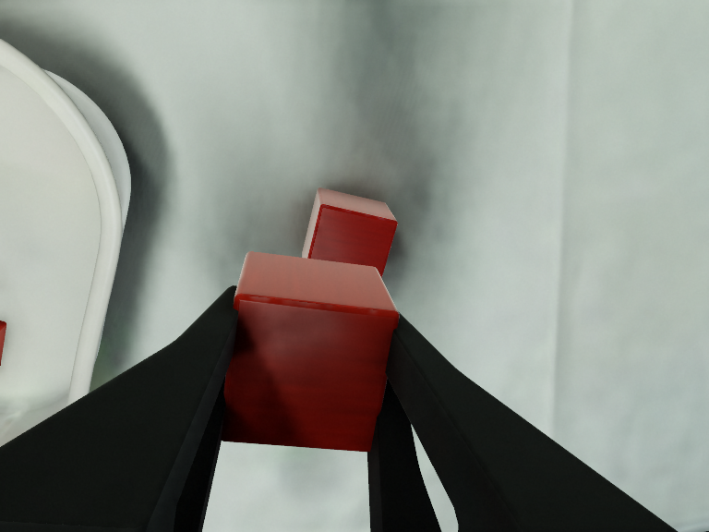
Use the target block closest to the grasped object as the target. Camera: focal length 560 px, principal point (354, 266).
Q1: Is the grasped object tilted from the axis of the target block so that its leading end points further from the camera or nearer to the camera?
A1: further
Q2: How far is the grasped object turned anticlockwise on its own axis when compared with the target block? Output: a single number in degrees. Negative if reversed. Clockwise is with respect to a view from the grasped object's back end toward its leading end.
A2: 5.0
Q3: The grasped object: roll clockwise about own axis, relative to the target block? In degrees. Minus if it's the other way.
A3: -5.0
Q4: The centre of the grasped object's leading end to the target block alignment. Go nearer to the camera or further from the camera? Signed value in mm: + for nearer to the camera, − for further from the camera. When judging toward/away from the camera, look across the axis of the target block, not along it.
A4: -13
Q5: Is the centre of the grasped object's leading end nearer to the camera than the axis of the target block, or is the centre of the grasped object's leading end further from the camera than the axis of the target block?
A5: nearer
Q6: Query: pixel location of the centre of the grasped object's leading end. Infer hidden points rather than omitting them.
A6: (304, 318)
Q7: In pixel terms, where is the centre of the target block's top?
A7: (350, 251)
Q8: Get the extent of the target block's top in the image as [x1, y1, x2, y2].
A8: [302, 203, 399, 295]
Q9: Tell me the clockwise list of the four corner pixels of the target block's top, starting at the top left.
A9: (320, 203), (399, 221), (377, 295), (302, 280)
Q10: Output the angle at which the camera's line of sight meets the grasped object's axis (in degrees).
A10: 22.4°
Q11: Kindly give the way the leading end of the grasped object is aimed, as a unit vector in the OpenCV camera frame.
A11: [-0.11, -0.29, 0.95]
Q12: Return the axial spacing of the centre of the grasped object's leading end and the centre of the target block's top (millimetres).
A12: 80 mm
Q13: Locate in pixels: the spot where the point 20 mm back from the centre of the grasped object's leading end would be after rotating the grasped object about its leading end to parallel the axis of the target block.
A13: (305, 359)
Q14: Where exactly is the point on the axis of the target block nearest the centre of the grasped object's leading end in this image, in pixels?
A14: (379, 350)
